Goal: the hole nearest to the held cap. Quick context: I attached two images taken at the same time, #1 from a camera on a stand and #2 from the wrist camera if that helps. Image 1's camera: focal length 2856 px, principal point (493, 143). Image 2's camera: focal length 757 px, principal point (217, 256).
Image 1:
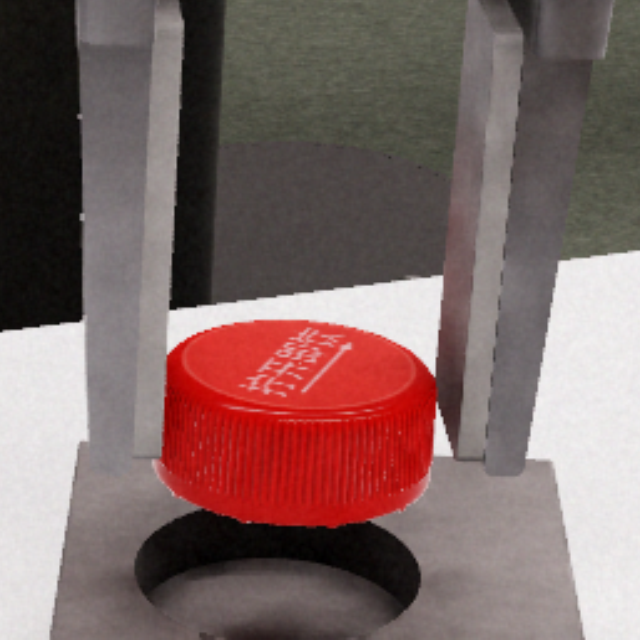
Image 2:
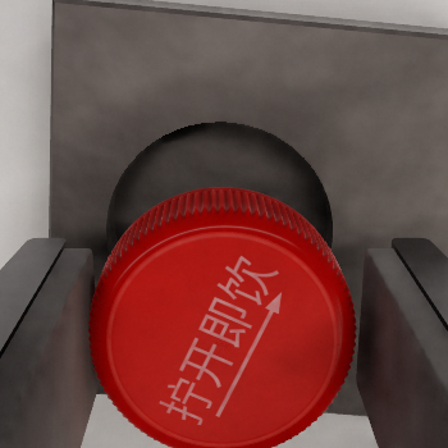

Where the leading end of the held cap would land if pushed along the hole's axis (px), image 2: (221, 263)
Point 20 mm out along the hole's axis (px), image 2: (218, 290)
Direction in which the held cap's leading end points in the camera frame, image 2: [-0.01, -0.28, 0.96]
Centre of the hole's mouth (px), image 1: (278, 570)
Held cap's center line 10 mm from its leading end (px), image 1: (297, 385)
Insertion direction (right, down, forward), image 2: [0.01, -0.34, 0.94]

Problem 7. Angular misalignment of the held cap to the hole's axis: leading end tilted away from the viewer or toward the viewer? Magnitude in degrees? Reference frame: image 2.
Away, 4°

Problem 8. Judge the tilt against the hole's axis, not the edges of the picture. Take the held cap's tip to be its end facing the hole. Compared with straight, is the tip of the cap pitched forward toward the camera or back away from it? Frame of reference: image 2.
The tip is pitched back away from the camera.
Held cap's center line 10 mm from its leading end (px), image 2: (222, 335)
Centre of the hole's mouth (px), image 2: (219, 235)
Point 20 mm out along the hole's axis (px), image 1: (288, 408)
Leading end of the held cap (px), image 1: (291, 470)

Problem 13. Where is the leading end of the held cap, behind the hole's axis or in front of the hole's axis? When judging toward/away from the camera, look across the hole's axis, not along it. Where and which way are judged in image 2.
Behind

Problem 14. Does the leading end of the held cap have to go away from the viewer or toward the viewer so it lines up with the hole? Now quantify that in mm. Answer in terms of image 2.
Toward, 4.1 mm
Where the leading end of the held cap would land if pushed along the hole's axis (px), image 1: (284, 589)
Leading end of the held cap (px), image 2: (221, 304)

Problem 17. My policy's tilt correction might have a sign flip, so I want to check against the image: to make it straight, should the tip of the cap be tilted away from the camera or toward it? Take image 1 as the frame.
The tip should be tilted away from the camera.
